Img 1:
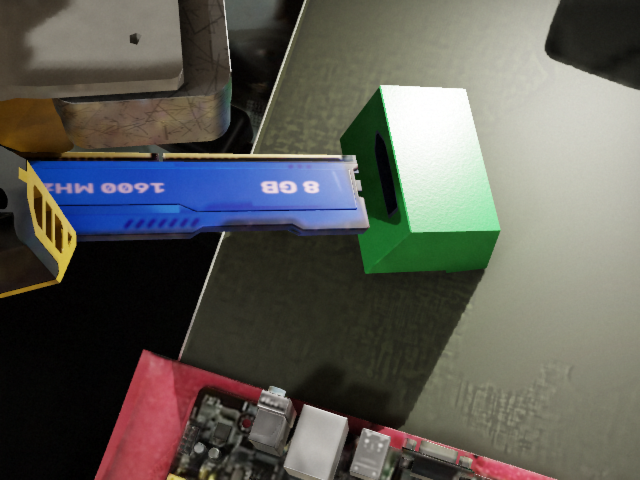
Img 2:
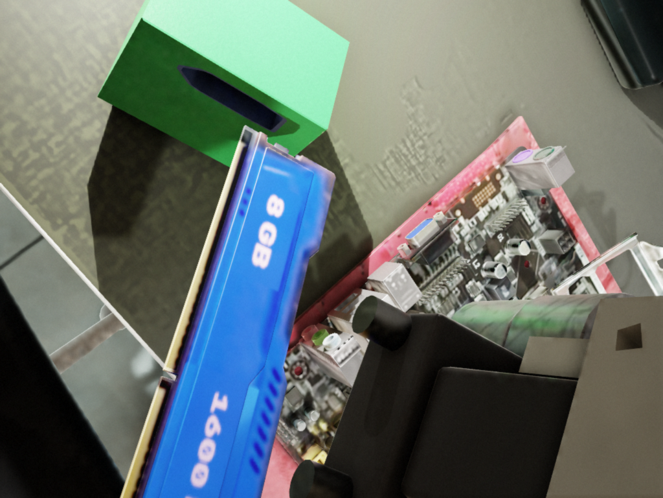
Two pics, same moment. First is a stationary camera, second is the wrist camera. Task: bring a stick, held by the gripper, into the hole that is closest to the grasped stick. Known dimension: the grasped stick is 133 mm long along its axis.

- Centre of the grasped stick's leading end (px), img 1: (361, 192)
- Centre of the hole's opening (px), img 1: (384, 172)
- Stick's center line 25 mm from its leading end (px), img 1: (303, 193)
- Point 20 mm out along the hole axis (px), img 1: (342, 171)
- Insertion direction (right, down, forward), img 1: [0.93, -0.02, 0.37]
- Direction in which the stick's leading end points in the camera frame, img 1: [0.93, -0.03, 0.37]
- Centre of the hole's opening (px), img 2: (231, 97)
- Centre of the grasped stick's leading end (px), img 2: (289, 151)
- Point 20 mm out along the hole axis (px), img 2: (215, 143)
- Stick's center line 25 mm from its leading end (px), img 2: (270, 218)
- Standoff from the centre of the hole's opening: 22.3 mm
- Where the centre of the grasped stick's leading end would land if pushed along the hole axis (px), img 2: (304, 98)
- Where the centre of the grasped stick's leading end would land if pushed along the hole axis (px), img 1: (411, 192)

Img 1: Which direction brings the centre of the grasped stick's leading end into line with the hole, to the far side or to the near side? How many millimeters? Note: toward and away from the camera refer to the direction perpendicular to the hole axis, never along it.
24.7 mm to the far side

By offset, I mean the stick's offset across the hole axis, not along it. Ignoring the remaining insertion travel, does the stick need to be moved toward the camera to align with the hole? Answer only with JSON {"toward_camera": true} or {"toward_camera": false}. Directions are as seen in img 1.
{"toward_camera": false}

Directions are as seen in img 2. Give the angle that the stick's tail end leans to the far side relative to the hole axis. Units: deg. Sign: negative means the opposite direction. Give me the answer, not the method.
0.2
